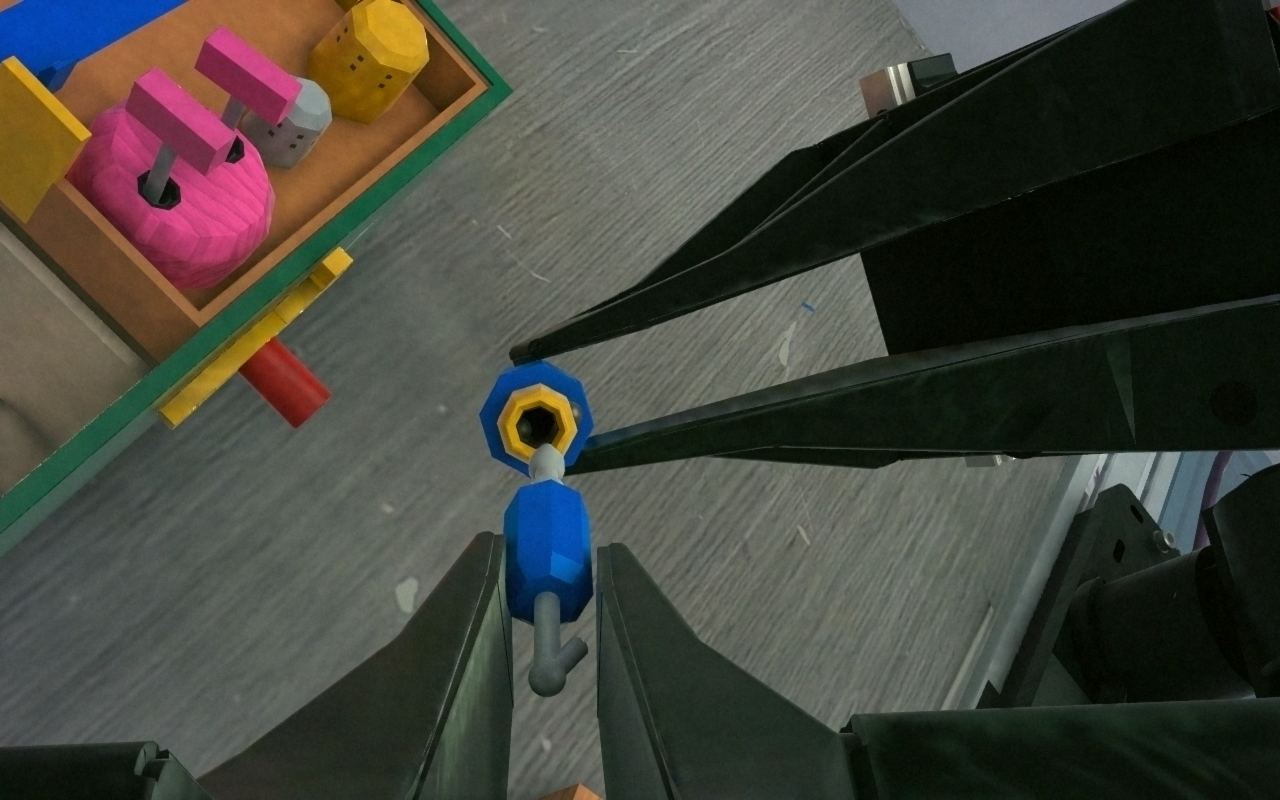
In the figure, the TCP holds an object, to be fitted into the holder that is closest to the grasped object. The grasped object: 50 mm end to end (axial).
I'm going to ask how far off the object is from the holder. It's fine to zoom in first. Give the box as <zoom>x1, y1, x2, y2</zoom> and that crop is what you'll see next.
<zoom>390, 350, 620, 580</zoom>
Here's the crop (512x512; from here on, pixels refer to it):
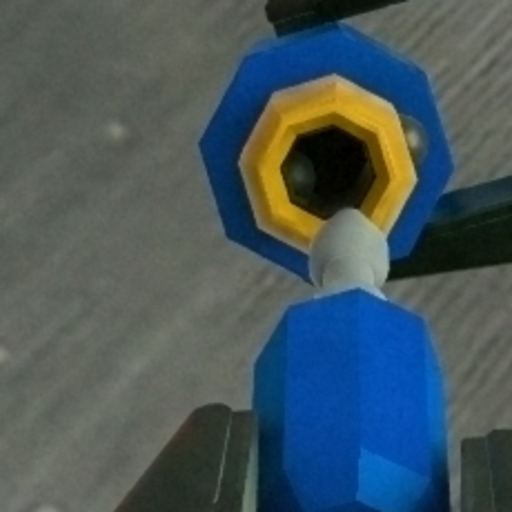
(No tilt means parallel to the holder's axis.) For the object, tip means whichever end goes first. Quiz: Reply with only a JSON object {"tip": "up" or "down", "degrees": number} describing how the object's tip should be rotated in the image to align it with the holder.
{"tip": "down", "degrees": 20}
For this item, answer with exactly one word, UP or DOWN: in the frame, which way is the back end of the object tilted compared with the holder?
DOWN
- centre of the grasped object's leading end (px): [348, 219]
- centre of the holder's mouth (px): [328, 172]
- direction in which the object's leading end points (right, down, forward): [-0.06, -0.42, 0.91]
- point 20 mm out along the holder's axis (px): [323, 205]
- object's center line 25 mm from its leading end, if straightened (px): [344, 277]
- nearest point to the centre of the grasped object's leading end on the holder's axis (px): [322, 219]
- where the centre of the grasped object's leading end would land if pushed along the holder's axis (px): [351, 172]
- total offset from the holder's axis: 1 mm
